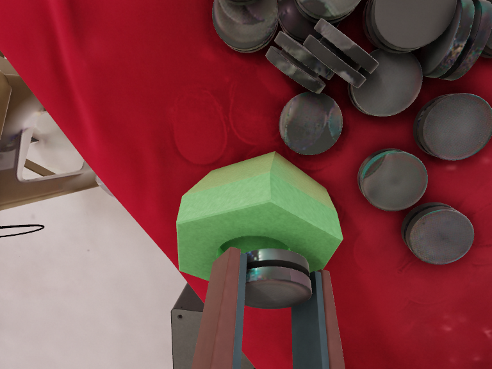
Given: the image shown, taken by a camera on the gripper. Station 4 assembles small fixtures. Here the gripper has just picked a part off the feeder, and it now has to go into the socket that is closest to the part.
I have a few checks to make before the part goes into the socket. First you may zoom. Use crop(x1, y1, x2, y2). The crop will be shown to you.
crop(200, 150, 380, 330)
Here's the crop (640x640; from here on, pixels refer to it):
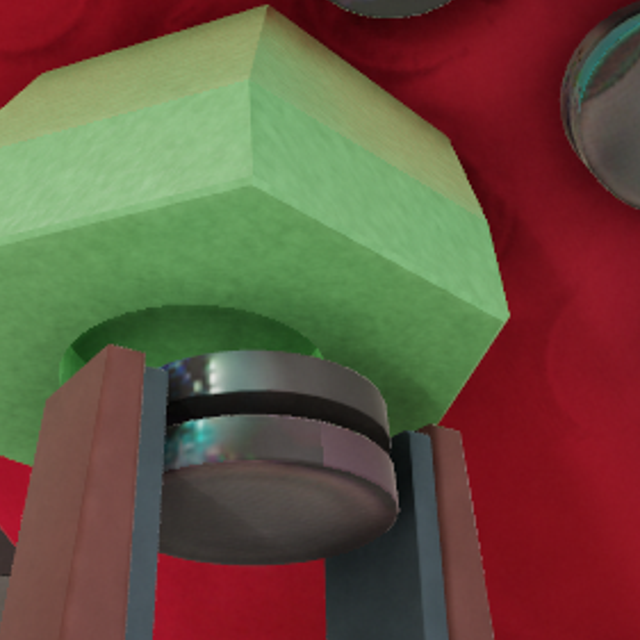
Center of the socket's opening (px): (192, 380)
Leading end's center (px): (249, 413)
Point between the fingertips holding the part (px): (252, 432)
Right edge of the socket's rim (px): (328, 380)
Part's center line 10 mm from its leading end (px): (252, 494)
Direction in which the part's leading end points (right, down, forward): [0.02, -0.76, 0.65]
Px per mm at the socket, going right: 7.6
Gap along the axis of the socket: 8.1 mm
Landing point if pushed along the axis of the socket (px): (247, 356)
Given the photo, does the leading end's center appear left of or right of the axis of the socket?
Right
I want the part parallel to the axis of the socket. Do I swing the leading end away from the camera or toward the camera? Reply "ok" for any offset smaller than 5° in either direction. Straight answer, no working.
ok
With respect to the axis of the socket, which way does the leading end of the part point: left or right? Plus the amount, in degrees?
0°
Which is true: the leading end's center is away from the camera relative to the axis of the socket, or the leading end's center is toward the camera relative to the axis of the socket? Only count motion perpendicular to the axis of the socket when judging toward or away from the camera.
Toward
